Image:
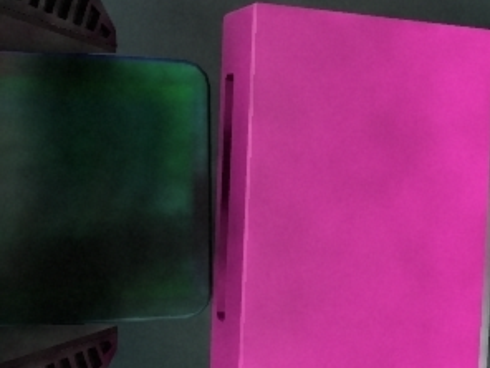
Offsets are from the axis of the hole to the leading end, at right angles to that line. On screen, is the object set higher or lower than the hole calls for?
higher
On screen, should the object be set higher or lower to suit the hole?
lower
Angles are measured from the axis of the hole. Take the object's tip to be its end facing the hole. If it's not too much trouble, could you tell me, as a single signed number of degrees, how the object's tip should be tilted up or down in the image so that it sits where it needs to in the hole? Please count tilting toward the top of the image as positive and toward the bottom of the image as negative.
-1.8°
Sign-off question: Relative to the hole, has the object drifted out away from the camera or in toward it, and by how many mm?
In toward the camera, 8.8 mm
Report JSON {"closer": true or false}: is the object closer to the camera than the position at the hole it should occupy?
{"closer": true}
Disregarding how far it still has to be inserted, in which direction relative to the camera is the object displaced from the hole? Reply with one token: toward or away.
toward
